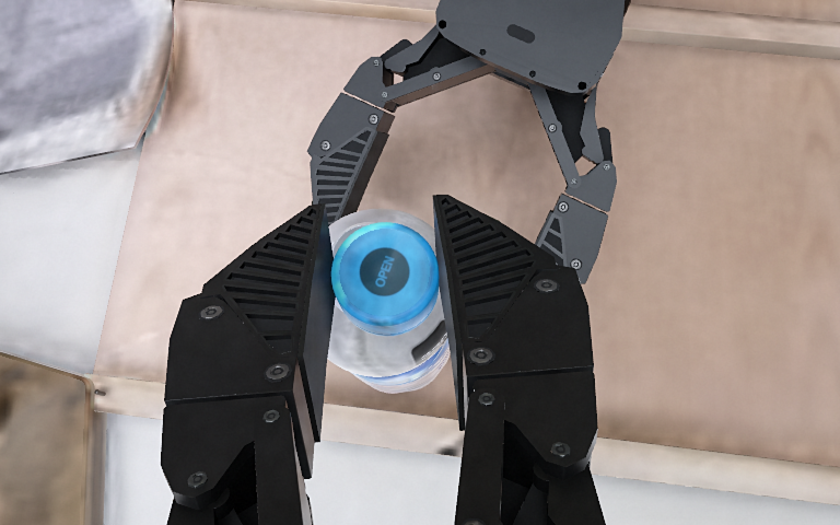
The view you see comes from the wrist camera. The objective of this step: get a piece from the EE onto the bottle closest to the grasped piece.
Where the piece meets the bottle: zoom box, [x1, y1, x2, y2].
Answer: [240, 110, 480, 350]
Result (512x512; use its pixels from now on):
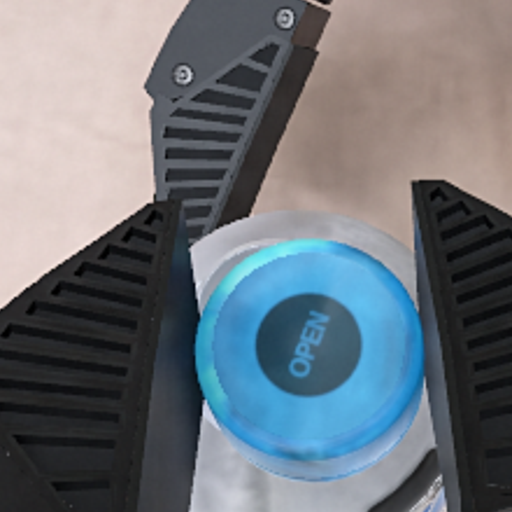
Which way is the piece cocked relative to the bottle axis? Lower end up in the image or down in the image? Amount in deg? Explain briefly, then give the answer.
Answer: Lower end at [315, 374]
10 mm back along its center line: [311, 357]
If it were straight, that would be at [311, 359]
The difference has a component of 1.8 px up in the image
At about 7.24 px/mm, that's 1.8 / 7.24 = 0.2 mm
Its top leans asin(0.2 / 10) = 1° that way, so its lower end points down in the image
Answer: 1° down
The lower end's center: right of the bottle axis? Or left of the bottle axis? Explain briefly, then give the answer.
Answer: Lower end at [315, 374], bottle at [273, 319]
Gap along the axis ≈ 5.3 mm
Pushed straight on, it lands at [317, 382]
Its miss has a component of 45.4 px right
Scale that way ≈ 6.81 px/mm
Offset = 45.4 / 6.81 = 6.7 mm
Answer: Right
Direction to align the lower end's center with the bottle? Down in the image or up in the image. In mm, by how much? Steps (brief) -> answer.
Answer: Lower end at [315, 374], bottle at [273, 319]
Gap along the axis ≈ 5.3 mm
Pushed straight on, it lands at [317, 382]
Its miss has a component of 63.2 px down in the image
Scale that way ≈ 6.68 px/mm
Offset = 63.2 / 6.68 = 9.5 mm
Answer: 9.5 mm up
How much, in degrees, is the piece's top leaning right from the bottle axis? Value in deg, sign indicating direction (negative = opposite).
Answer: 0
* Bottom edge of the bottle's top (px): [271, 403]
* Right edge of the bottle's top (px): [358, 319]
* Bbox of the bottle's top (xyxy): [188, 238, 357, 402]
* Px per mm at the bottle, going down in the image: 6.6
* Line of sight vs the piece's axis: 14°
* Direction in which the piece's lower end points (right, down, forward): [0.01, 0.27, 0.96]
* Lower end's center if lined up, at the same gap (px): [270, 310]
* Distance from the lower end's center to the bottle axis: 11.6 mm
